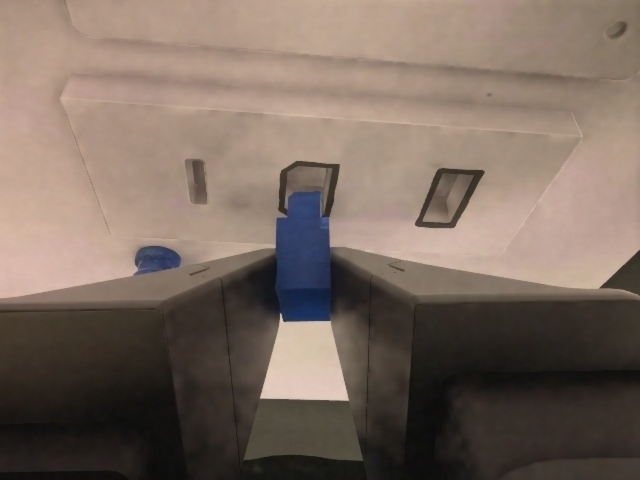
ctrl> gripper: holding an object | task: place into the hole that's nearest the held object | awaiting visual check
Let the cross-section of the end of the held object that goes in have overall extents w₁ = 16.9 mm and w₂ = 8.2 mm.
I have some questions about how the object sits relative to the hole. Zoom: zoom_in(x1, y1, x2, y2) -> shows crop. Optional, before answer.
zoom_in(190, 160, 410, 380)
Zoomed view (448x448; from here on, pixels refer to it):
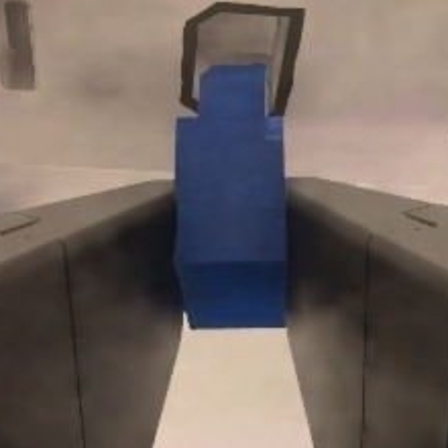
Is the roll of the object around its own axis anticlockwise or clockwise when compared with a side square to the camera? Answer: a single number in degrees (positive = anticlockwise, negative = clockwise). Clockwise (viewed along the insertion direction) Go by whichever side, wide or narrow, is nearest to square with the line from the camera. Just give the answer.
3
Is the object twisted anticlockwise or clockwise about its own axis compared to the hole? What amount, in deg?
8° anticlockwise
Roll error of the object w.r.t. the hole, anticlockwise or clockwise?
anticlockwise
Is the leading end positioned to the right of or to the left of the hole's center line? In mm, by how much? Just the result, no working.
0 mm
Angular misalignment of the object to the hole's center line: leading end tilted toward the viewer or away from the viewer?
toward
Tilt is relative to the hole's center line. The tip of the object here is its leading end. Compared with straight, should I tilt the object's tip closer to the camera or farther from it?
Farther from the camera.
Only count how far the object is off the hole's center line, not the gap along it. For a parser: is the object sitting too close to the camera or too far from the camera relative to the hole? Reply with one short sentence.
It is too far from the camera.
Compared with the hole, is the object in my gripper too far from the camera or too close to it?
It's too far from the camera.
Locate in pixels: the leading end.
[235, 101]
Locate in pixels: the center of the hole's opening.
[238, 67]
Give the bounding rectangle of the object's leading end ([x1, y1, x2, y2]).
[200, 63, 268, 135]
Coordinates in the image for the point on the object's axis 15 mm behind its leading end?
[234, 208]
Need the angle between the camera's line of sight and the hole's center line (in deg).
49
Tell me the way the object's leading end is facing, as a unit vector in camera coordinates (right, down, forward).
[0.00, -0.88, 0.48]
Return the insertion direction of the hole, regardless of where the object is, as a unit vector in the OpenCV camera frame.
[-0.01, -0.81, 0.58]
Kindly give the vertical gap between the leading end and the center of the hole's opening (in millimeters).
4
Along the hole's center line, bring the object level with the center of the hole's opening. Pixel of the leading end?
[235, 76]
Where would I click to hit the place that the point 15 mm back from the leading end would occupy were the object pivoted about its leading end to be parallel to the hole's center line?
[234, 201]
